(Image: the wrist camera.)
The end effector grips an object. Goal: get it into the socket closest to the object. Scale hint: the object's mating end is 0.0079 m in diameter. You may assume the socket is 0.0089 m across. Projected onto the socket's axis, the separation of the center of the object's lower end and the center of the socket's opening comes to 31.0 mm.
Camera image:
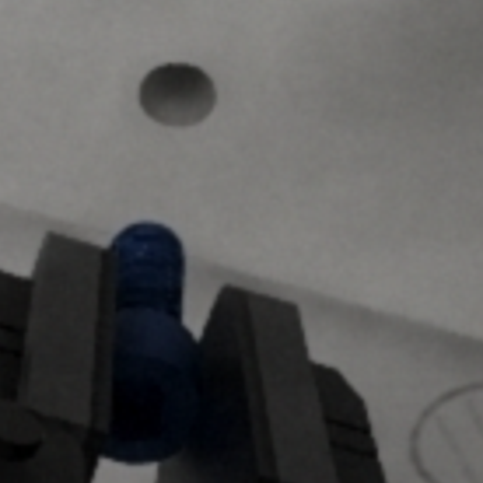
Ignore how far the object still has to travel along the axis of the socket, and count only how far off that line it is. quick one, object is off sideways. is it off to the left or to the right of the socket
to the left
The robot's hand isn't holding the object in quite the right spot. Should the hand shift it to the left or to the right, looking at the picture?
It should shift it to the right.
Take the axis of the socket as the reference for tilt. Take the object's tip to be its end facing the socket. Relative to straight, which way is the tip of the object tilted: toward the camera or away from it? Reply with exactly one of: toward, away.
away
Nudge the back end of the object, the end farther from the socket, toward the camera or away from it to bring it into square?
Away from it
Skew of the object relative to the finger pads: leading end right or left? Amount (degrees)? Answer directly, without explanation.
1° right
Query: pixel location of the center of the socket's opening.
[177, 96]
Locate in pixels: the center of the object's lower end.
[147, 254]
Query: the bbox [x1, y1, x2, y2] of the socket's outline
[139, 64, 216, 127]
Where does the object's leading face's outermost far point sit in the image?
[145, 288]
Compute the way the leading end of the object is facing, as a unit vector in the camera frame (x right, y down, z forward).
[0.04, -0.41, 0.91]
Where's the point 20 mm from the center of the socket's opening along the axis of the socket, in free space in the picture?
[172, 197]
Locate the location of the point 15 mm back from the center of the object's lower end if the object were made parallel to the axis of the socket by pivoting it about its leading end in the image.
[140, 350]
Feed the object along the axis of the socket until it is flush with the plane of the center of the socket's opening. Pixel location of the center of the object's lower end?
[157, 90]
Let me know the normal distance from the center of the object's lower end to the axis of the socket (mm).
2.5
